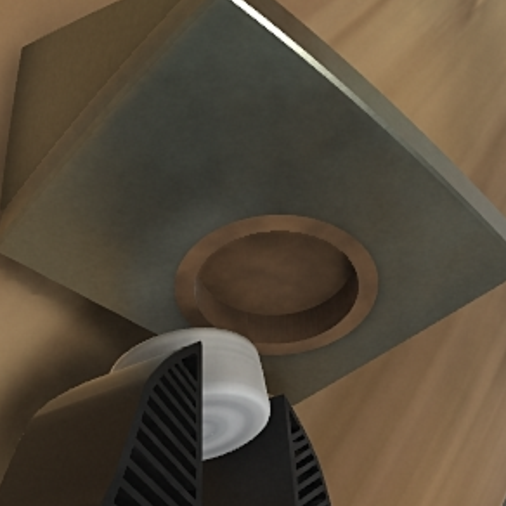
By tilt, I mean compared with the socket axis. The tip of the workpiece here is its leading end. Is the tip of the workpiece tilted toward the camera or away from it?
toward
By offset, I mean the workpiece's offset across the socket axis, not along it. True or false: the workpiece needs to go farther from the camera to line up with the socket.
False
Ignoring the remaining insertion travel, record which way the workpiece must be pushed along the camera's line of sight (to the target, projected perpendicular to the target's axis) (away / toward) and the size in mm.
Toward, 15.5 mm
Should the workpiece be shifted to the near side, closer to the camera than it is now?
Yes
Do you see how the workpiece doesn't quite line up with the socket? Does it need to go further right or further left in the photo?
It needs to go further right.
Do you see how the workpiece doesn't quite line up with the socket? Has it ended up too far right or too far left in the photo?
It's ended up too far left.
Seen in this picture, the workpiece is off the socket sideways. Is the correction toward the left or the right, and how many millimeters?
Toward the right, 18.3 mm
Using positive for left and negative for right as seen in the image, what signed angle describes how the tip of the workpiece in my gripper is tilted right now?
13°
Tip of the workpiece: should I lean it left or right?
Right.
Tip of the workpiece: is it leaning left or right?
Left.
